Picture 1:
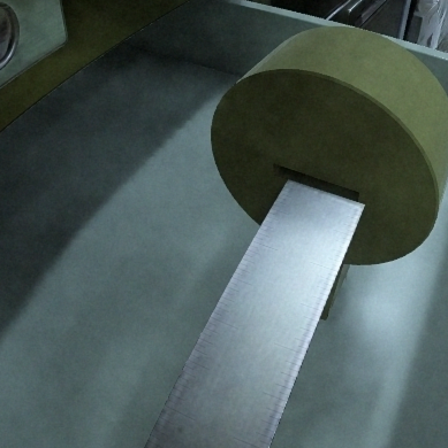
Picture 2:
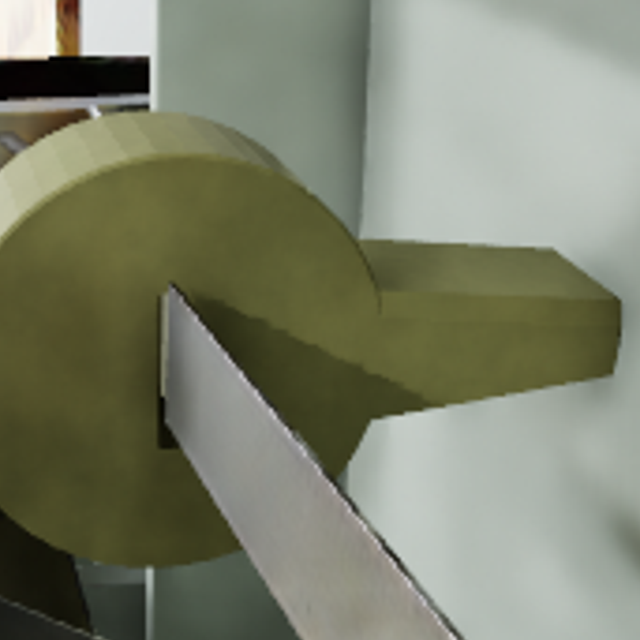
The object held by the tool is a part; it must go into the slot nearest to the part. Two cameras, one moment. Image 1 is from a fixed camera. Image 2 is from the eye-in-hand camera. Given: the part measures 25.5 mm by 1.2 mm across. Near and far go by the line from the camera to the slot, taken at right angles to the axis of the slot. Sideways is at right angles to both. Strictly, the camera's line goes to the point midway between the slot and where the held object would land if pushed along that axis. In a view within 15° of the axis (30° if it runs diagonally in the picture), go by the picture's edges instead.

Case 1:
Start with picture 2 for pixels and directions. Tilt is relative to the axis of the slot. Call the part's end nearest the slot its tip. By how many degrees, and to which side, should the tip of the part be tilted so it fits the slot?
3° to the right

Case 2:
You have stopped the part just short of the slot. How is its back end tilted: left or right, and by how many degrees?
Right, 3°

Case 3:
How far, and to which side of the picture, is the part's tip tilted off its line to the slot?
3° to the left

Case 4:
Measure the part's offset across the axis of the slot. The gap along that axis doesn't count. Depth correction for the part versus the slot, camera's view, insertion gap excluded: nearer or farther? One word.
farther

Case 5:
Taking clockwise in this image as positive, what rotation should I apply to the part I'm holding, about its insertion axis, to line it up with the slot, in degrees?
-2°
